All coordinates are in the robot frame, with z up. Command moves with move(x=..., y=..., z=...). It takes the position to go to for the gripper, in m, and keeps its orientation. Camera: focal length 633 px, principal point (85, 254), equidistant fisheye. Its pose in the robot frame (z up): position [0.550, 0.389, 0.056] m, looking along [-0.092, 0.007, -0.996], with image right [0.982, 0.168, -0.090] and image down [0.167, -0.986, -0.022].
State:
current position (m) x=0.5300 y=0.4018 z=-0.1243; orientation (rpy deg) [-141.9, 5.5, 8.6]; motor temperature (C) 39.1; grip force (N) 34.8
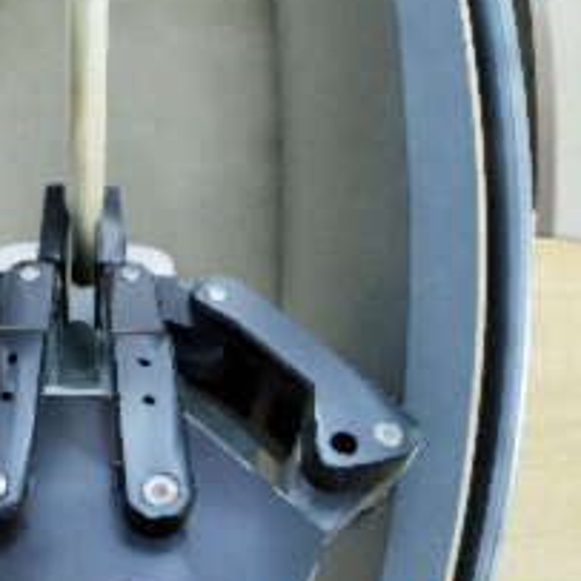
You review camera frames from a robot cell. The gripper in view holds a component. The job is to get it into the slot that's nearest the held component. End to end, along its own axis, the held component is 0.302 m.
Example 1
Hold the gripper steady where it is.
move(x=0.5300, y=0.4018, z=-0.1243)
